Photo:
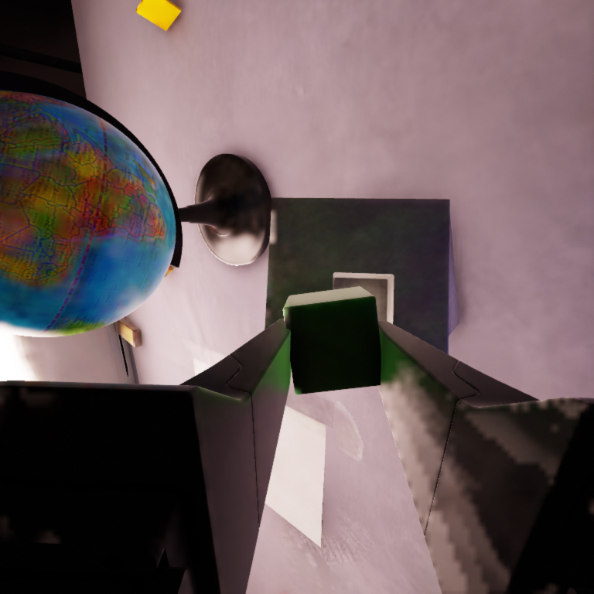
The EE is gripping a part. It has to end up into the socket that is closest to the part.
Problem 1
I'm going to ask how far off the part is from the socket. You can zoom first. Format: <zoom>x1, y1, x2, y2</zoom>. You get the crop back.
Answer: <zoom>270, 260, 470, 460</zoom>
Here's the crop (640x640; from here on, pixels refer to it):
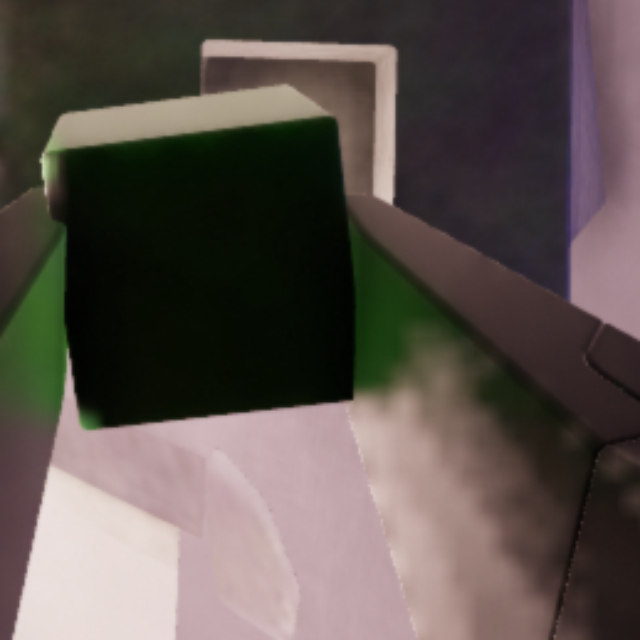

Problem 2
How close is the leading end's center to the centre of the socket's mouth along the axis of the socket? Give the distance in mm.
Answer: Hard to tell from nearly end-on: probably 23 to 39 mm. A look from the side would help.

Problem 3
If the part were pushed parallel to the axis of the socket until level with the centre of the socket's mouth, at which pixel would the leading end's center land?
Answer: [188, 211]

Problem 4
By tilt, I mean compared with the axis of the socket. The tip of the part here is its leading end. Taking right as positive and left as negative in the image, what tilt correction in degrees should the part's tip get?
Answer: 3°

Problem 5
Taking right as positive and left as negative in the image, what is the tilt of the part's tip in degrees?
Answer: -3°

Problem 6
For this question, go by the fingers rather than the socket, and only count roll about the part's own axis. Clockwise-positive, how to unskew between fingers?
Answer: +9°

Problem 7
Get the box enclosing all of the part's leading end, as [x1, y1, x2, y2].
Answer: [57, 82, 316, 335]

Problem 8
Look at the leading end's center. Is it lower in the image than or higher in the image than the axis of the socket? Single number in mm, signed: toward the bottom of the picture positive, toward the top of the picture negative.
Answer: 10.4

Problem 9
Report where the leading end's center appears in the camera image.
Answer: [188, 212]

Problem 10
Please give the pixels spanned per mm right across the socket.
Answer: 7.1

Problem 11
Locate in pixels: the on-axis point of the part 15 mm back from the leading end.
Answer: [196, 245]

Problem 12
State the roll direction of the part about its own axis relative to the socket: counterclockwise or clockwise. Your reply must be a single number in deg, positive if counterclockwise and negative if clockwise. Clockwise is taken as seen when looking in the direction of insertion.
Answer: 10

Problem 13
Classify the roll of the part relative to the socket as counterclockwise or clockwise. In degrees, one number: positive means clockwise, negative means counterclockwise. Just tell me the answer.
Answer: -10

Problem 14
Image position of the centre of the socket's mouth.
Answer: [295, 138]

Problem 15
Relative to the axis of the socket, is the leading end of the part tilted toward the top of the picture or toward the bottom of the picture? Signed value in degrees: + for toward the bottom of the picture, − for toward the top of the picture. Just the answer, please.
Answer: -13

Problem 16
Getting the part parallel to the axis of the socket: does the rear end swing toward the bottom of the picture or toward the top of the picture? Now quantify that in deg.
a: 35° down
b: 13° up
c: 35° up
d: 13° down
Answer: b

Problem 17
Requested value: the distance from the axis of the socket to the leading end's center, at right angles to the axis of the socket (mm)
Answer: 18.7
